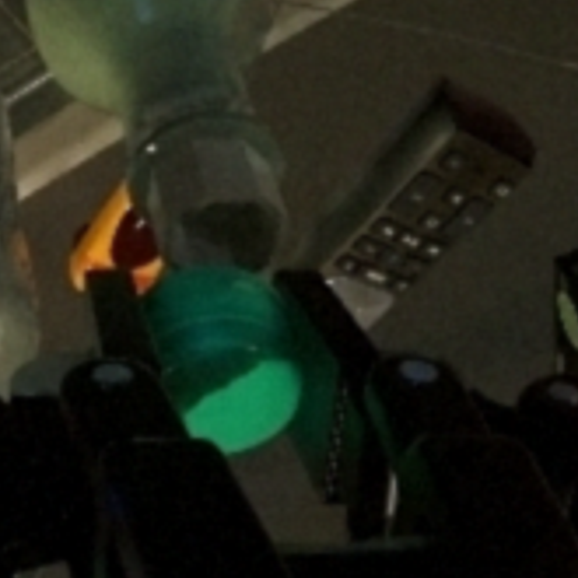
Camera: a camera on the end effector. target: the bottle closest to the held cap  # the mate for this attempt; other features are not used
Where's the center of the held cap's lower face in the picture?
[204, 325]
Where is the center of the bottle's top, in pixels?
[225, 240]
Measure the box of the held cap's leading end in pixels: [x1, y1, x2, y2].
[122, 263, 285, 380]
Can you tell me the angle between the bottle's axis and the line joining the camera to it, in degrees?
47
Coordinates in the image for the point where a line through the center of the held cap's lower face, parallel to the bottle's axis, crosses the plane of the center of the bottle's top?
[195, 290]
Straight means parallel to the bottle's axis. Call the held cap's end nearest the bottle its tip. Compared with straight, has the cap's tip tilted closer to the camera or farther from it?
Farther from the camera.
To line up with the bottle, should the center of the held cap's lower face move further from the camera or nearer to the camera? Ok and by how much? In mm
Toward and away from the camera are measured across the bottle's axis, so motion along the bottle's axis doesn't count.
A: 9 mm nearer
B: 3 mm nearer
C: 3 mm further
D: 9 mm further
A
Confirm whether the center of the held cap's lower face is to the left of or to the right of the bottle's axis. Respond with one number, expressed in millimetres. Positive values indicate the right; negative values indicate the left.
-7
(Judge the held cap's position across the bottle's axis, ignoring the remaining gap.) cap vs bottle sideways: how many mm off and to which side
7 mm, left
